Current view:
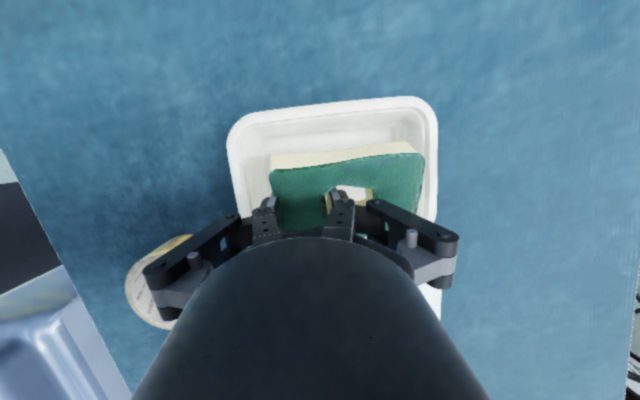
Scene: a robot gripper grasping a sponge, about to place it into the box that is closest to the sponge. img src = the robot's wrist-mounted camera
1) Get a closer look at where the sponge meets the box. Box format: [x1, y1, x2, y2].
[150, 0, 470, 320]
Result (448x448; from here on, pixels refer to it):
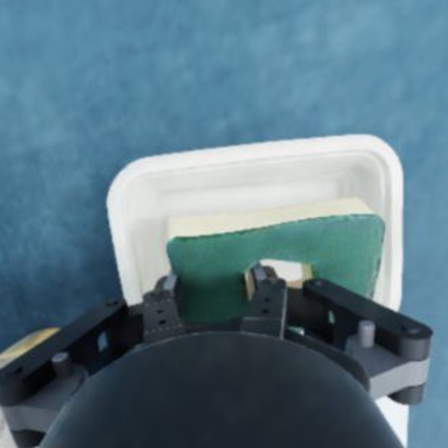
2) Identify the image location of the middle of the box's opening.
[261, 250]
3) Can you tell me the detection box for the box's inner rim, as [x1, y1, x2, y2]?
[114, 145, 392, 342]
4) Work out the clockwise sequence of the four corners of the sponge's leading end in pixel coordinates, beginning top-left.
[162, 215], [363, 195], [349, 301], [184, 319]
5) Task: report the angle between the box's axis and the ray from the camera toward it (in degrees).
10 degrees
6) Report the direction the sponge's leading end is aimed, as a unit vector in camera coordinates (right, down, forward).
[-0.08, -0.54, 0.84]
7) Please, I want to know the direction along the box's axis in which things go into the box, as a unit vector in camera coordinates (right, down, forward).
[-0.02, -0.24, 0.97]
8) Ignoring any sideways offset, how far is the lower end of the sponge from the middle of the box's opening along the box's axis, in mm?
Hard to tell when looking along the axis: about 0 to 18 mm. A look from the side would settle it.
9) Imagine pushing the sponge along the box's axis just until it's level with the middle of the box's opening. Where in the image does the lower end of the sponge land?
[263, 259]
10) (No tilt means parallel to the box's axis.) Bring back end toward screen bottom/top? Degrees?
Toward screen top, 19°
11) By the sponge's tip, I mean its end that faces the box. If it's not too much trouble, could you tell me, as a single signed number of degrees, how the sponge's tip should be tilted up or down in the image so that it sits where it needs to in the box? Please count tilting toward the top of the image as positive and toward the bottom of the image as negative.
-19°
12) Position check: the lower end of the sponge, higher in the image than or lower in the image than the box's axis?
Lower
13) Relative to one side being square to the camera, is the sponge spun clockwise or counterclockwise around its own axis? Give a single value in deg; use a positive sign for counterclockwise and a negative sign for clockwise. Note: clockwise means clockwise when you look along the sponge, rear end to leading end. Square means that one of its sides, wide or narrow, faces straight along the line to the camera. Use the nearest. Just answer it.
-13
